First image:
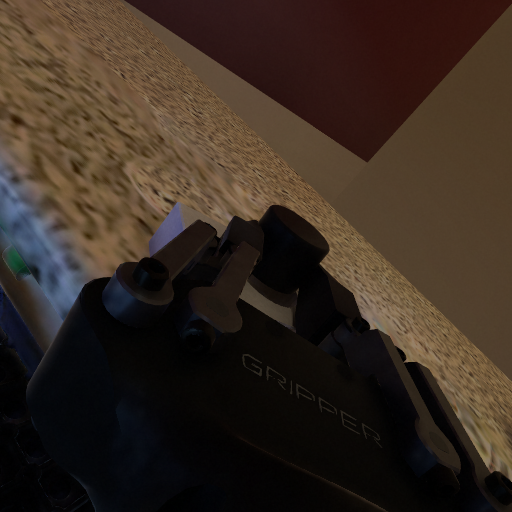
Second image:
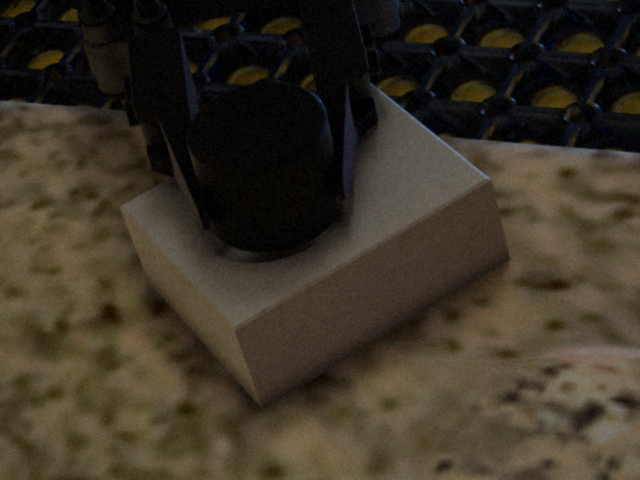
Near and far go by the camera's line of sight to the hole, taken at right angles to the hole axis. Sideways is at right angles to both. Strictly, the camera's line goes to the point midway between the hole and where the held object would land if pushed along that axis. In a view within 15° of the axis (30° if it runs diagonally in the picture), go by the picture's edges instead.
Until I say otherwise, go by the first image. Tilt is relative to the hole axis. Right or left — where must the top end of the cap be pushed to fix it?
It must be pushed to the right.
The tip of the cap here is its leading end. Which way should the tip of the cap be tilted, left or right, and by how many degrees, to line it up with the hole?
Left, 4 degrees
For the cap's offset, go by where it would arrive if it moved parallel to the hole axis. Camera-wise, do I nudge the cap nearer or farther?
nearer
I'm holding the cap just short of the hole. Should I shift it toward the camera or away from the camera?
I should shift it toward the camera.
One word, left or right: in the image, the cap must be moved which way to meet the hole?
right
